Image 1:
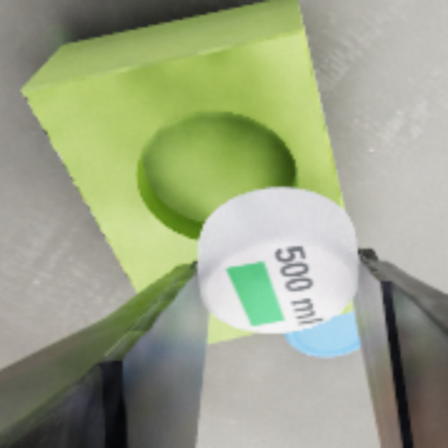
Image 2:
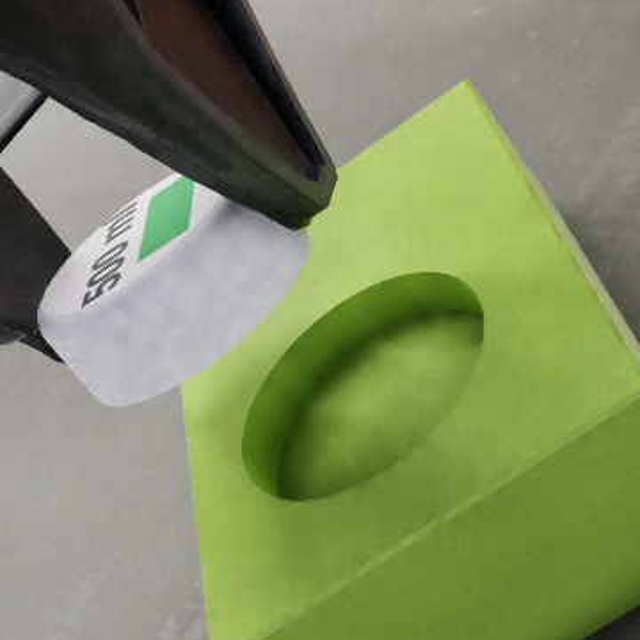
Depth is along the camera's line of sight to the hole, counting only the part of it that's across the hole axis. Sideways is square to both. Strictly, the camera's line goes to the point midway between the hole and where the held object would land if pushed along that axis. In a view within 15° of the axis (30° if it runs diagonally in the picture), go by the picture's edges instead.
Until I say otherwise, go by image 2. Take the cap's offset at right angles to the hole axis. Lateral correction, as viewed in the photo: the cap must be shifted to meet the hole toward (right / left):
Right
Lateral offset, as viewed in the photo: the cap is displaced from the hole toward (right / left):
Left
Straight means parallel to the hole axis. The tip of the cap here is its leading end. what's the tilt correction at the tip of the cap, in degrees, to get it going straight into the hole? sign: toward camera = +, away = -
-8°
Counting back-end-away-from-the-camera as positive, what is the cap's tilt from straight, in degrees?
8 degrees
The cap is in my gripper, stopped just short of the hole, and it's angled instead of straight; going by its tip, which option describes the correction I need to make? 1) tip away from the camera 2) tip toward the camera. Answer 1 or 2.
1
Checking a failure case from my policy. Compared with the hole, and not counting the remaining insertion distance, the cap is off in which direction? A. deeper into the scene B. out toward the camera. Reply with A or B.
A
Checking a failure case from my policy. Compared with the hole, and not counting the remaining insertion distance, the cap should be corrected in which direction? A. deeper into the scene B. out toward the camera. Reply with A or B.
B
